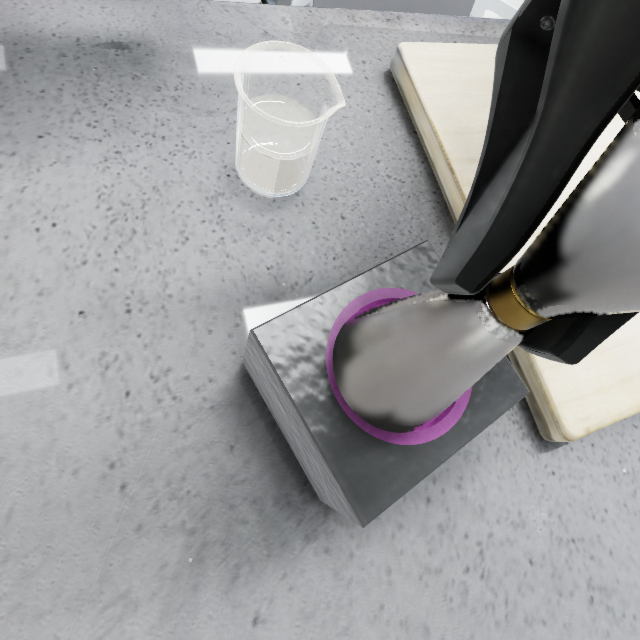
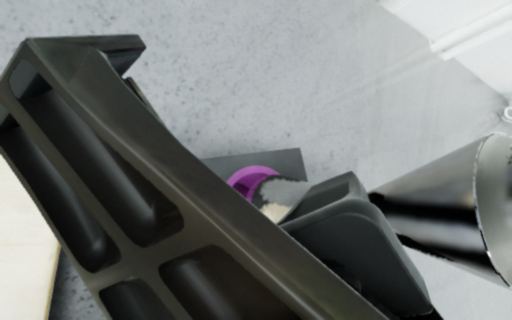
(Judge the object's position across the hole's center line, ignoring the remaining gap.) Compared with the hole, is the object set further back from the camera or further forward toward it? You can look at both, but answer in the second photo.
Further back
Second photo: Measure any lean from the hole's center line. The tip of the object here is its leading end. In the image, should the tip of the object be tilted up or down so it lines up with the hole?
down
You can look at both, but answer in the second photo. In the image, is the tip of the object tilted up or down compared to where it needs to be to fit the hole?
up
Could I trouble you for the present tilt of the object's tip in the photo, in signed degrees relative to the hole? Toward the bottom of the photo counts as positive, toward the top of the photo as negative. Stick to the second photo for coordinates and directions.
-2.5°
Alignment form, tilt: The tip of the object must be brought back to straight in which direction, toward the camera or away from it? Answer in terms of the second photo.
The tip must be brought back 4.6° toward the camera.
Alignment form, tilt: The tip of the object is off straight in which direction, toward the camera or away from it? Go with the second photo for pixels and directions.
The tip is off straight by 4.6° away from the camera.
